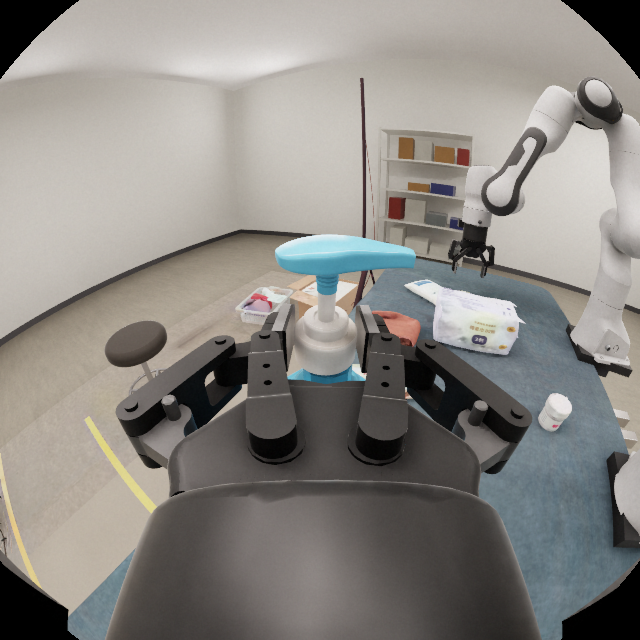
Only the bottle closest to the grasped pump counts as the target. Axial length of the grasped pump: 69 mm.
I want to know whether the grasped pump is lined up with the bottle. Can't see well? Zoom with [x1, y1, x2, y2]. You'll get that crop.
[150, 160, 380, 390]
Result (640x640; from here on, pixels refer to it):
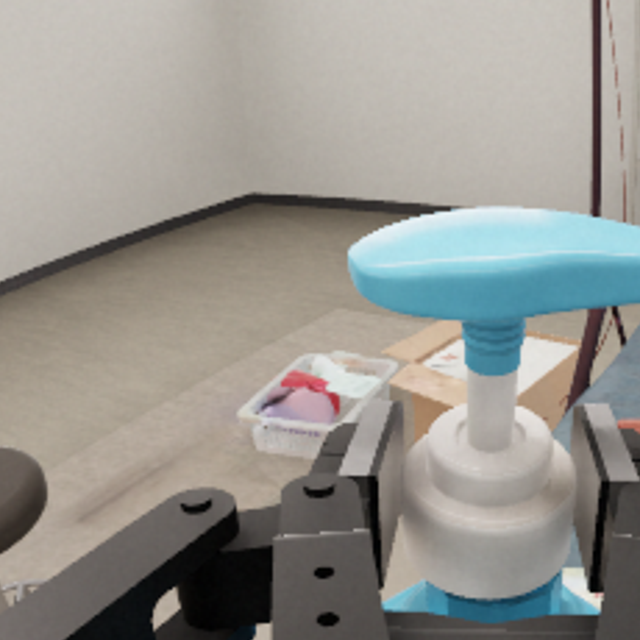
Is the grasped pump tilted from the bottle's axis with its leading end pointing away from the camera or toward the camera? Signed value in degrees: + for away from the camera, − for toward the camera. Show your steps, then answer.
If it were straight, the grasped pump would be seen about 54° from end-on
It's seen about 45° from end-on
Its tail end leans 54 - 45 = 9° toward the camera, so its leading end points away from the camera
Answer: 9
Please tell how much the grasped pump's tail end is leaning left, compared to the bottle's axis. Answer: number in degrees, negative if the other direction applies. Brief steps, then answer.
Leading end at [486, 536]
50 mm back along its center line: [493, 327]
If it were straight, that would be at [486, 310]
The difference has a component of 6.9 px right
At about 5.68 px/mm, that's 6.9 / 5.68 = 1.2 mm
Its tail end leans asin(1.2 / 50) = 1° that way, so its leading end points left
Answer: -1
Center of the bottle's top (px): [495, 563]
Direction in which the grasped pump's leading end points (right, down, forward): [-0.01, 0.79, 0.61]
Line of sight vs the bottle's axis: 52°
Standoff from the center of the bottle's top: 6.9 mm
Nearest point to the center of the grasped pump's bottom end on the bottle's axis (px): [495, 537]
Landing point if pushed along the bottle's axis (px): [486, 561]
